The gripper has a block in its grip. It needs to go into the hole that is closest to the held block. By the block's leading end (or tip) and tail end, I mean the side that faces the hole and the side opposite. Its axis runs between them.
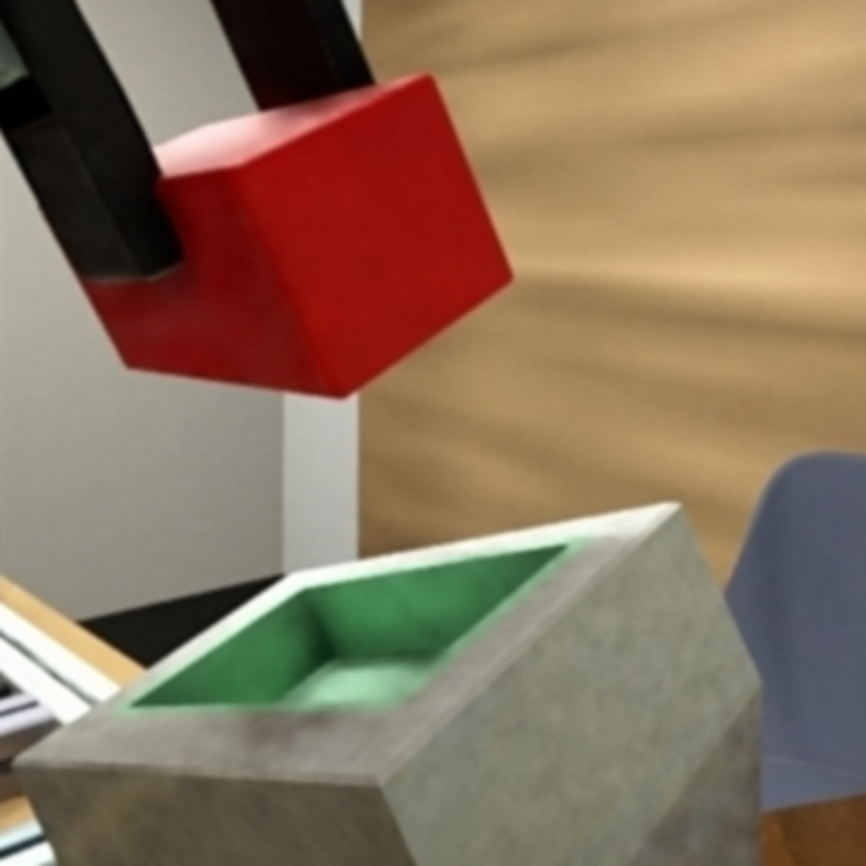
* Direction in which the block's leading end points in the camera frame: [0.34, 0.89, 0.30]
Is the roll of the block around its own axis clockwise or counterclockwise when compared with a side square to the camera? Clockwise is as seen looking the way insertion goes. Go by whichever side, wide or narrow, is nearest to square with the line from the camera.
Counterclockwise
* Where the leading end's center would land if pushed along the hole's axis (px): (416,571)
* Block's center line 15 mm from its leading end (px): (260,233)
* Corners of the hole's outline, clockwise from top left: (125,707), (301,587), (573,541), (390,698)
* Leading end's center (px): (306,330)
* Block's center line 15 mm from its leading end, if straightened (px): (261,232)
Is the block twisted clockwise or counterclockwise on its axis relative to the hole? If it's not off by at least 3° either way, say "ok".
Clockwise
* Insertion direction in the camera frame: [0.41, 0.91, 0.02]
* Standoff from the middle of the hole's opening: 36.7 mm
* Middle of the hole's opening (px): (335,629)
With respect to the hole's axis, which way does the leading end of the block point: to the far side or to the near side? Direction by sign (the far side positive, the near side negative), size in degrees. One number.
17
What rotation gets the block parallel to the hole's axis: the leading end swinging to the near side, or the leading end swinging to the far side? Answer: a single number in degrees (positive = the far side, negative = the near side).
-17
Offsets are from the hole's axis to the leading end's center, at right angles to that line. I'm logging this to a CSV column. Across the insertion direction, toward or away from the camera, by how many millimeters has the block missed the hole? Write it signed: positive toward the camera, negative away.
-7.3
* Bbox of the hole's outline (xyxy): [125, 541, 573, 707]
